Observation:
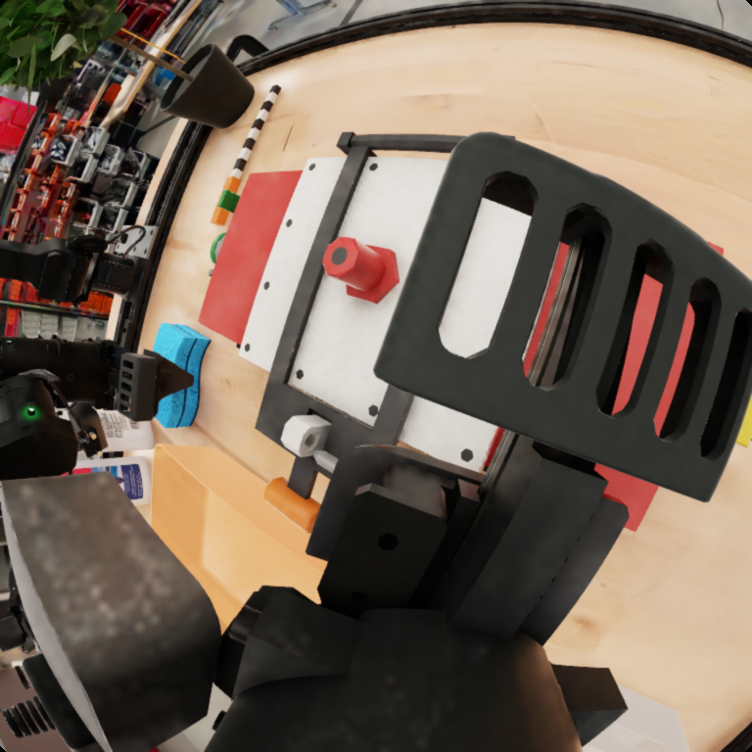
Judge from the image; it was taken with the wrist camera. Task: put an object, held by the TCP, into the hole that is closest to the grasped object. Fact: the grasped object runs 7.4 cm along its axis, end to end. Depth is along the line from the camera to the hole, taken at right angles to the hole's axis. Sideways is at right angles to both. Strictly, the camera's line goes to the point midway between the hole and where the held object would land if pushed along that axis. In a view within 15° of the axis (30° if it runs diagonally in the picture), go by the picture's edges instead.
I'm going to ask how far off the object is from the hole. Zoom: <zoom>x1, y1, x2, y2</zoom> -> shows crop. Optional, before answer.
<zoom>260, 410, 360, 510</zoom>
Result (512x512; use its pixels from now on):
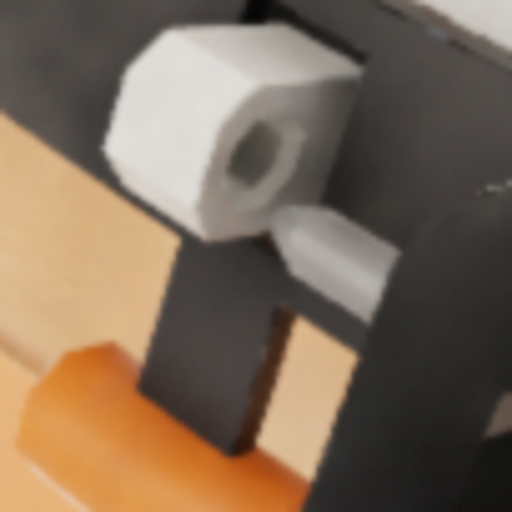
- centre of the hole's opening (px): (263, 160)
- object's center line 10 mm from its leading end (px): (362, 272)
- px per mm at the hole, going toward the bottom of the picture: 11.0
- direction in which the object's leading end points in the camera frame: [-0.80, -0.34, 0.49]

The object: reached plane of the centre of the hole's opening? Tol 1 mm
no
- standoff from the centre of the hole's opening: 5.7 mm
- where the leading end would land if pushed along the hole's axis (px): (231, 190)

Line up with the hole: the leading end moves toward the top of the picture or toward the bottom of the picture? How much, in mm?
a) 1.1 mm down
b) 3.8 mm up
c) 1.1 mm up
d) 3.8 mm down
b

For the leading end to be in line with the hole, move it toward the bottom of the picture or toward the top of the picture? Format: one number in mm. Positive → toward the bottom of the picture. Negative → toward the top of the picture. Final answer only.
-3.8

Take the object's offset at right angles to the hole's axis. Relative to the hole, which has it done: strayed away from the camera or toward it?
toward
